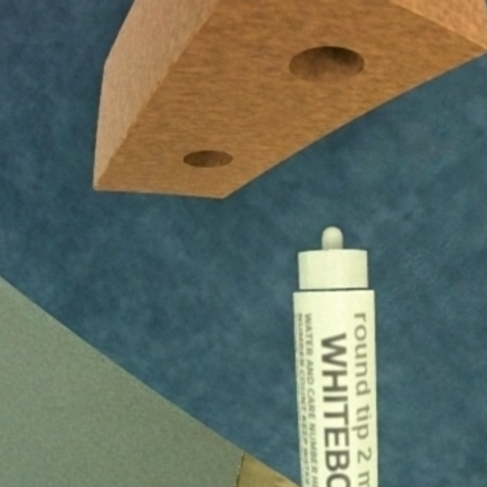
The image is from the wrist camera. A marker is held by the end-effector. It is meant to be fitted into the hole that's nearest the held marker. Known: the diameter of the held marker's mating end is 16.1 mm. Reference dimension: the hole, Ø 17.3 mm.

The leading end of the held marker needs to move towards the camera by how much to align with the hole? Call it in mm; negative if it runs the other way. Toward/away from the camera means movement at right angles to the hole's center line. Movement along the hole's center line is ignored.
-5.8
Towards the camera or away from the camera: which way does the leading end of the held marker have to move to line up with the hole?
away
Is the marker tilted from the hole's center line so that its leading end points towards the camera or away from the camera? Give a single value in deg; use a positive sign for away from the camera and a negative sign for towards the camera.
-6
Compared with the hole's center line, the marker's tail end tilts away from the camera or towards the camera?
away
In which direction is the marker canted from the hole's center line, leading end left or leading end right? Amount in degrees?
0 degrees
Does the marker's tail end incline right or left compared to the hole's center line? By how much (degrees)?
0 degrees
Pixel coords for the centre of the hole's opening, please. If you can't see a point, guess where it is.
(326, 65)
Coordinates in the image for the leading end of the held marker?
(332, 226)
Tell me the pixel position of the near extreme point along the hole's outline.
(326, 46)
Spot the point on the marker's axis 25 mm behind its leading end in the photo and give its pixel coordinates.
(335, 351)
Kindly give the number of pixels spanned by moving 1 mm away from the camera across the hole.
2.1
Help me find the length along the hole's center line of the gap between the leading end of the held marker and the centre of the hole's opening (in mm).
40.5 mm
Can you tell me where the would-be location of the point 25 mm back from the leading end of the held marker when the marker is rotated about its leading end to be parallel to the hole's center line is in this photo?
(336, 351)
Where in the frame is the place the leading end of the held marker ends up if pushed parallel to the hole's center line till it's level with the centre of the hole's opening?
(327, 52)
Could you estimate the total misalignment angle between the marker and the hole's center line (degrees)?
6 degrees
